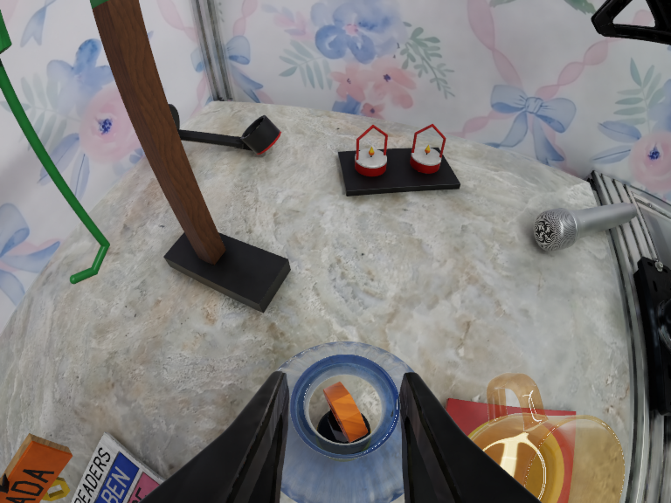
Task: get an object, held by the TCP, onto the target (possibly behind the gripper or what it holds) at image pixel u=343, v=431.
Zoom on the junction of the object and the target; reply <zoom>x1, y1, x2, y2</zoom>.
<zoom>200, 253, 450, 503</zoom>
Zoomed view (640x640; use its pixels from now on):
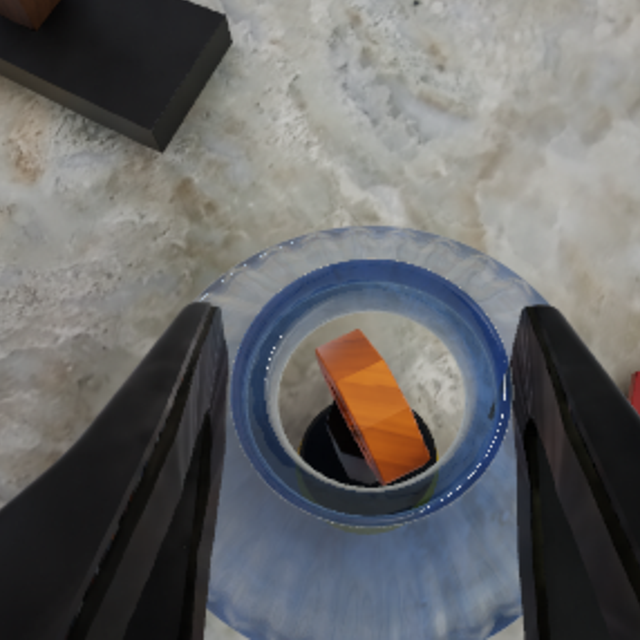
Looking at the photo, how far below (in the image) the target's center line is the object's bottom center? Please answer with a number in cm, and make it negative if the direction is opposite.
-0.24
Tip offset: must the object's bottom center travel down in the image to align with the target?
Yes
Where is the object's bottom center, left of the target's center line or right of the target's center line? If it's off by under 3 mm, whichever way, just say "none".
none
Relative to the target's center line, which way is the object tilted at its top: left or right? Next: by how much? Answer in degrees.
0 degrees
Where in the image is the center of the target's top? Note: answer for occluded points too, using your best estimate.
(367,457)
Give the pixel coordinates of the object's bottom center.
(369,443)
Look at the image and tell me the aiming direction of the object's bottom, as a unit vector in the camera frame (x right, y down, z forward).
[0.02, 0.60, 0.80]
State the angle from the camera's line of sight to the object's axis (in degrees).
5 degrees
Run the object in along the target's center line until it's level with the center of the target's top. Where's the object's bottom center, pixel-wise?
(369,446)
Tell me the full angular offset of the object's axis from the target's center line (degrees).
1 degree
